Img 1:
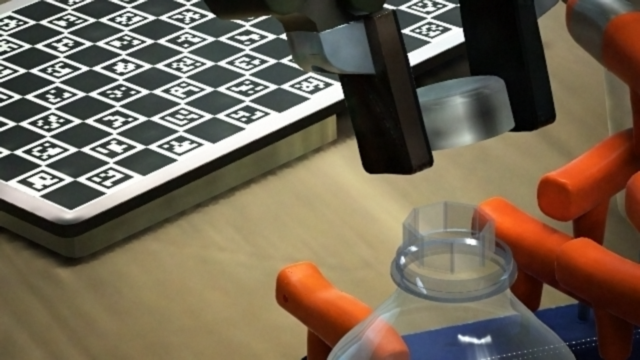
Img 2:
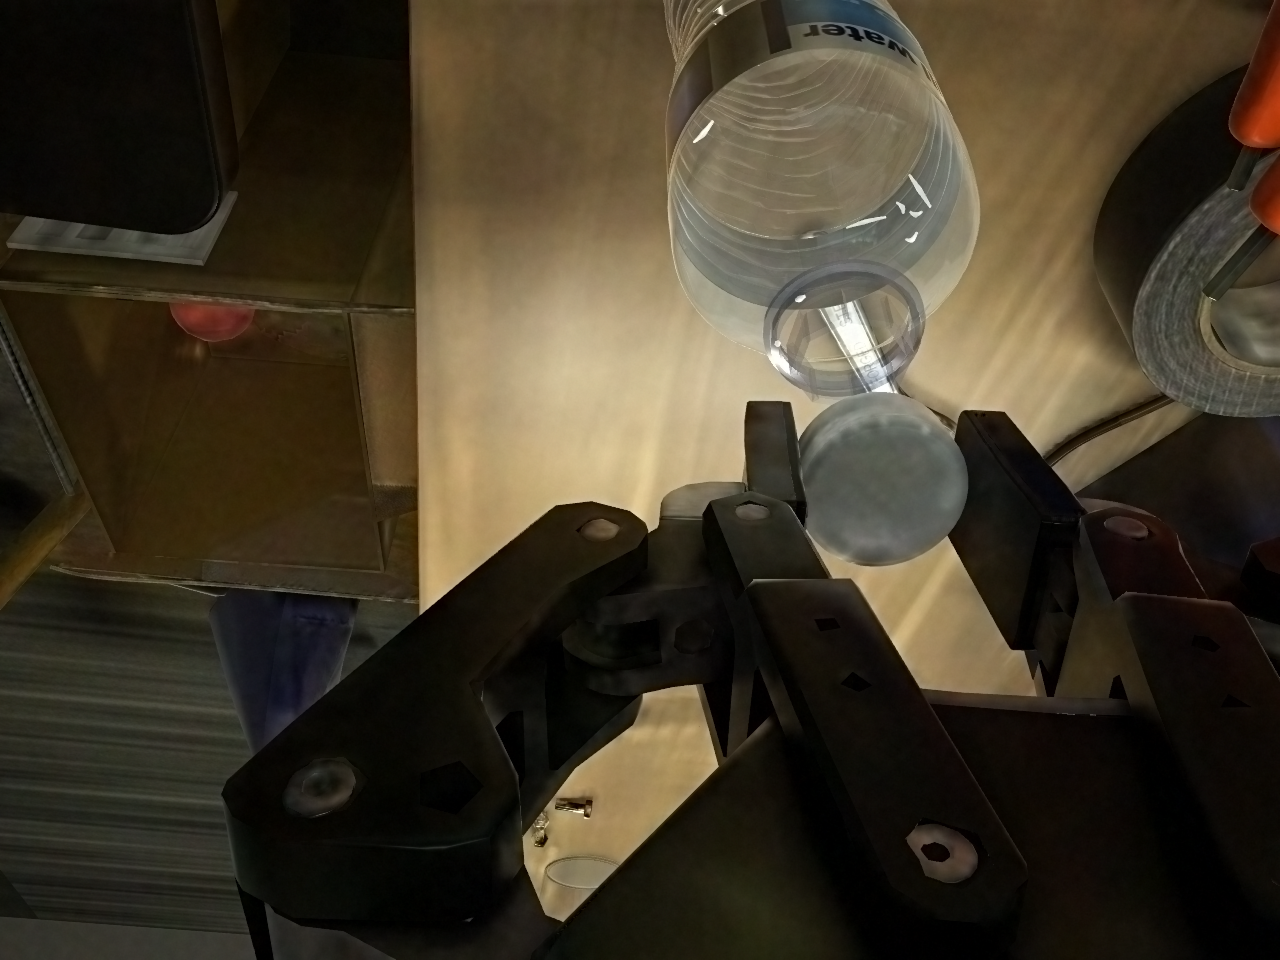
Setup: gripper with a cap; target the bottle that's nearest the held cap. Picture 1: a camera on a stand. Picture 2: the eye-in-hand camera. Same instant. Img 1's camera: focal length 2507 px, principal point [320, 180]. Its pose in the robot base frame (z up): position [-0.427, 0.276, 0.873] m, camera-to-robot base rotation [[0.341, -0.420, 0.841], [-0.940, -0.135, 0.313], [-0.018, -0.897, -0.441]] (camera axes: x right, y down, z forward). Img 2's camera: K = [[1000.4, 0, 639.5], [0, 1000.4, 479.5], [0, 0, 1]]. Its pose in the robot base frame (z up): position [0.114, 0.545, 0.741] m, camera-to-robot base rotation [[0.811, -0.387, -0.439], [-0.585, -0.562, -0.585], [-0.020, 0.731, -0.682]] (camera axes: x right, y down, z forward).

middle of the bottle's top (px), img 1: [449, 221]
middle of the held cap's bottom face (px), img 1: [458, 136]
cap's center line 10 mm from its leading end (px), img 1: [449, 94]
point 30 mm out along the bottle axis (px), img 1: [449, 105]
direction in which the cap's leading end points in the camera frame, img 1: [0.22, 0.96, 0.17]
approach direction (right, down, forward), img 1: [0.02, 0.90, 0.44]
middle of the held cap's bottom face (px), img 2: [870, 467]
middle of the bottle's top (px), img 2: [851, 364]
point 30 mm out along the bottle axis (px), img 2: [874, 489]
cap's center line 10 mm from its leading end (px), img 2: [881, 496]
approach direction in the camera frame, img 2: [0.02, -0.73, 0.68]
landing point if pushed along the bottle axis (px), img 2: [853, 375]
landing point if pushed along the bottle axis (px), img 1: [458, 224]

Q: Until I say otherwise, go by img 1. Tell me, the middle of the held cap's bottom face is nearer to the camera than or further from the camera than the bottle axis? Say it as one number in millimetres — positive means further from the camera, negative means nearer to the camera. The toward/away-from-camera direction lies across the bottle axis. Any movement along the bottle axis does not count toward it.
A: -1.5

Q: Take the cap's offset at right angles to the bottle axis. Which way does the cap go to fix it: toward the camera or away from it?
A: Away from the camera, 1.5 mm.

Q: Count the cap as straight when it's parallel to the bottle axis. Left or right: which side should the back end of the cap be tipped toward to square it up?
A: Right

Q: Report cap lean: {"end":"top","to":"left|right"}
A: {"end":"top","to":"left"}

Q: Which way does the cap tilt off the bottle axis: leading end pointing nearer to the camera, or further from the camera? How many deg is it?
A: 15° nearer

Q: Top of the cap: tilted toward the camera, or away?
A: Away

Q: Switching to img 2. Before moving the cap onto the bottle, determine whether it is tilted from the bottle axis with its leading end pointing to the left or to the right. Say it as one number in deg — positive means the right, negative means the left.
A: -4

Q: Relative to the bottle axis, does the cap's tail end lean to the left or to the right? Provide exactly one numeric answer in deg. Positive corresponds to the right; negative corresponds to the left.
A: 4
